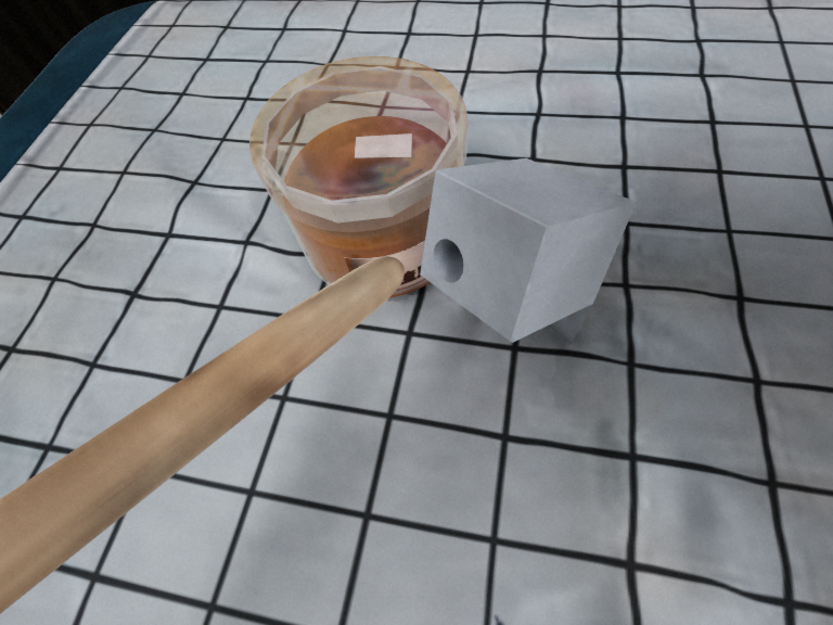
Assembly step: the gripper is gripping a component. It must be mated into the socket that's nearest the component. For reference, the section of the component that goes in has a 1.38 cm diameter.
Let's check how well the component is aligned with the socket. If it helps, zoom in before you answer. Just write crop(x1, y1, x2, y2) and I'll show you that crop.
crop(230, 130, 540, 440)
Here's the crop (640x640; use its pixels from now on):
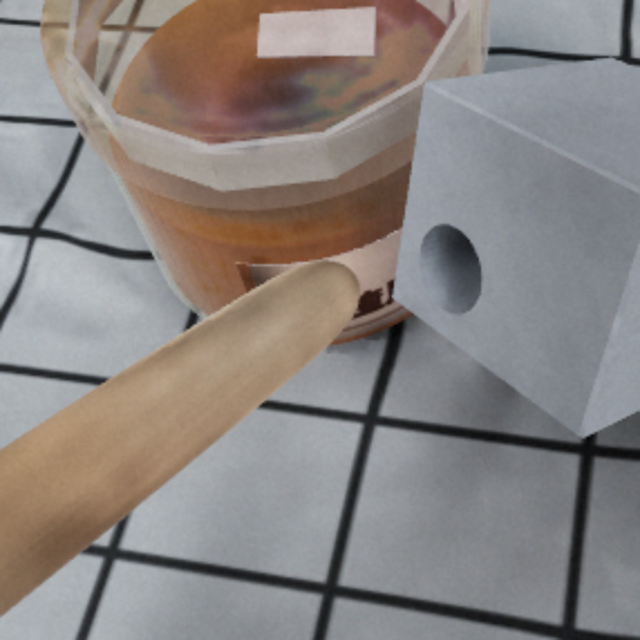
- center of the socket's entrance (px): (449, 269)
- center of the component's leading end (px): (344, 281)
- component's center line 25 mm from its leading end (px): (226, 366)
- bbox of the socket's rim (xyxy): [419, 224, 481, 314]
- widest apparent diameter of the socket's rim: 92 px
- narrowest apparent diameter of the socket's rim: 60 px
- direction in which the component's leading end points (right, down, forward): [0.60, -0.52, 0.61]
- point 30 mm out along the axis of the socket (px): (293, 315)
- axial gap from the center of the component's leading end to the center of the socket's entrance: 18.7 mm
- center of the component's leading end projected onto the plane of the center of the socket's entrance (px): (436, 255)

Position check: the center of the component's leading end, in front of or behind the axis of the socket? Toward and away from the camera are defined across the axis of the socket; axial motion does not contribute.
behind

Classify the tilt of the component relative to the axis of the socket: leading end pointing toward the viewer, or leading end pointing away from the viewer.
away

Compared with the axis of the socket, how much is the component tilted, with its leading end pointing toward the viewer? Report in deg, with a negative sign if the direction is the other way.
-7.0

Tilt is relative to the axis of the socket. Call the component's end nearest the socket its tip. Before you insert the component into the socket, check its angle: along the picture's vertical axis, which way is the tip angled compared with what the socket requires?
Up

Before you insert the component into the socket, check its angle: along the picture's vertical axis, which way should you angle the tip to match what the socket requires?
Down
